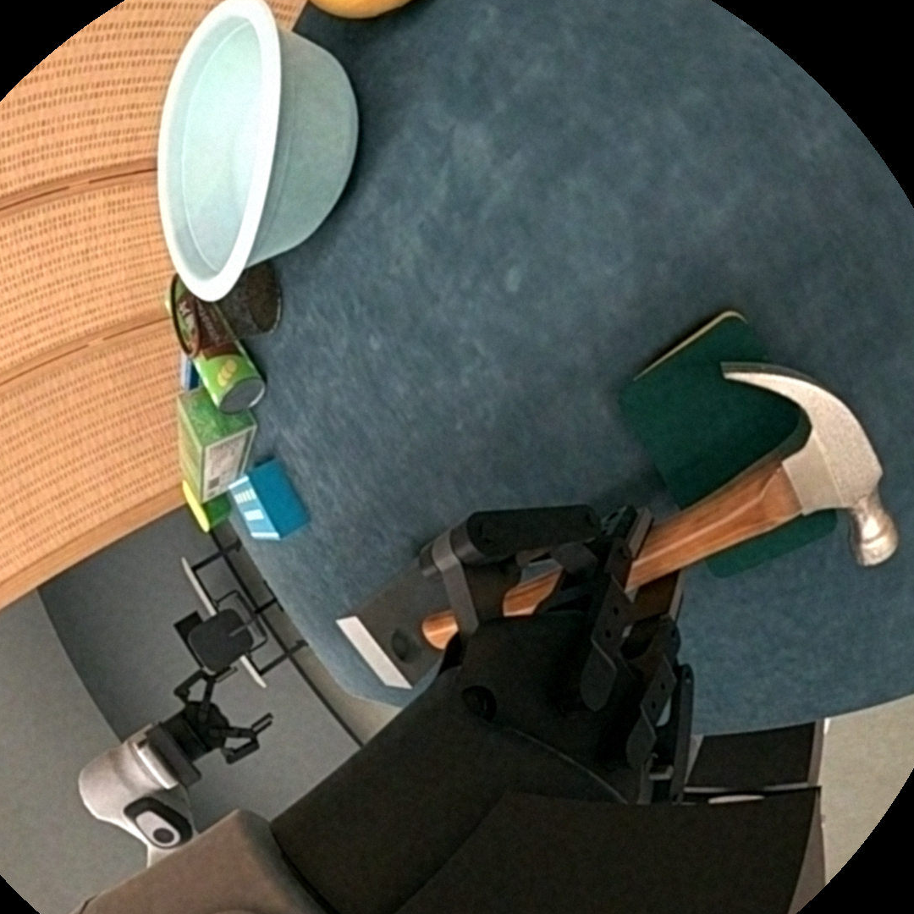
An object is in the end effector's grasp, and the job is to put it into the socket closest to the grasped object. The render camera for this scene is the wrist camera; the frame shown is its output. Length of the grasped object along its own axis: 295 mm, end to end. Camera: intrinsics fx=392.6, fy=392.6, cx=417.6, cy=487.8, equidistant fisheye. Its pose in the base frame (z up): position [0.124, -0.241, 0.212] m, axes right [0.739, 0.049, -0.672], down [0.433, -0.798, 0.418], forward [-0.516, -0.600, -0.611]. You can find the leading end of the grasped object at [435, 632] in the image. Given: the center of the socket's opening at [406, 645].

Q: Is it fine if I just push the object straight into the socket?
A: Not yet. Tilt the object's tail end 5° down in the image, pivoting on its leading end. Shift the object 8.7 mm down in the image and 10.8 mm toward the camera. Then slide it straight in.
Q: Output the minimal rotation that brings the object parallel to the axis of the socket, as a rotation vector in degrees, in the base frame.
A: [2, -1, -5]
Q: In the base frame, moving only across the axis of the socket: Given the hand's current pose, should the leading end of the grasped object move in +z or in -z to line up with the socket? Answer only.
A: +z
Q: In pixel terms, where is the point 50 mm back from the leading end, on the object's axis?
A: [472, 620]
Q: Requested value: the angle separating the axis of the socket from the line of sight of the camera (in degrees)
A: 28°
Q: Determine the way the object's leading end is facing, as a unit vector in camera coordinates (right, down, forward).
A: [-0.47, 0.45, 0.76]
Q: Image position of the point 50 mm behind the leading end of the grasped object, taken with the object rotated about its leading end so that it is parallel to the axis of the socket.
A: [474, 627]
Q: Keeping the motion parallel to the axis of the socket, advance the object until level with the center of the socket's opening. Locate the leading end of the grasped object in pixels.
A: [416, 634]
